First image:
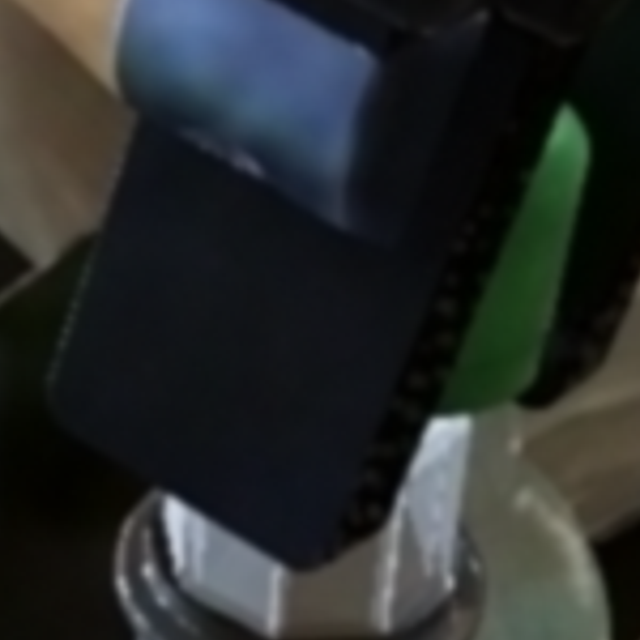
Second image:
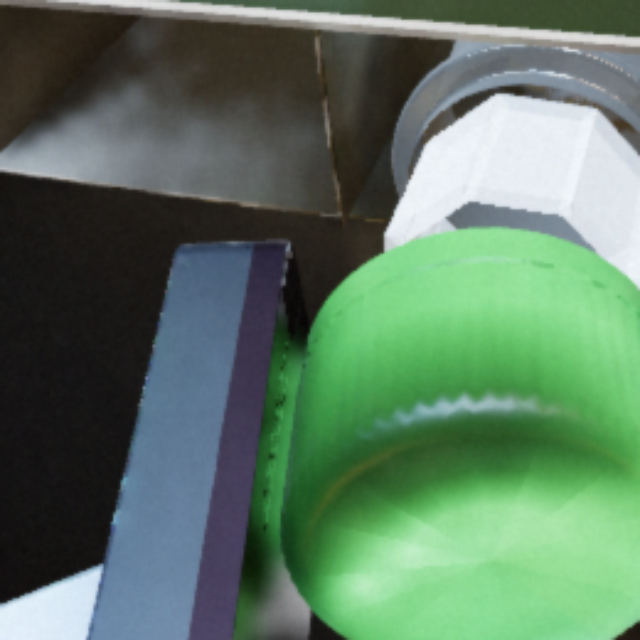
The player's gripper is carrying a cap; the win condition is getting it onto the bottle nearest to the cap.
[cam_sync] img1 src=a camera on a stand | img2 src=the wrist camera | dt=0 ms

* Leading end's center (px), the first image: (346, 329)
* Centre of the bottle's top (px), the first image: (320, 396)
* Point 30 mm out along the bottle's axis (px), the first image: (360, 6)
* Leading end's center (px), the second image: (488, 370)
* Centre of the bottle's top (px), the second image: (509, 297)
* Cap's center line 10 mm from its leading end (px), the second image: (489, 474)
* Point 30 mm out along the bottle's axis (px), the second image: (404, 634)
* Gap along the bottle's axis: 6.5 mm
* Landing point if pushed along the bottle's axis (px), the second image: (506, 312)
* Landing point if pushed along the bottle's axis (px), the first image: (338, 406)

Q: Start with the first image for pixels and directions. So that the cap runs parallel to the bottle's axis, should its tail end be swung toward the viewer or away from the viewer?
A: Toward

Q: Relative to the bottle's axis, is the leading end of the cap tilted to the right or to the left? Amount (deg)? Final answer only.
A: Left, 5°

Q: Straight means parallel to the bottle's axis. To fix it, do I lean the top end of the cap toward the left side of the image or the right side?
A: Left side

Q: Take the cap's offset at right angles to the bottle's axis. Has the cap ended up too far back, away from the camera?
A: No

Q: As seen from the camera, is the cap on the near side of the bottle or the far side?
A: near
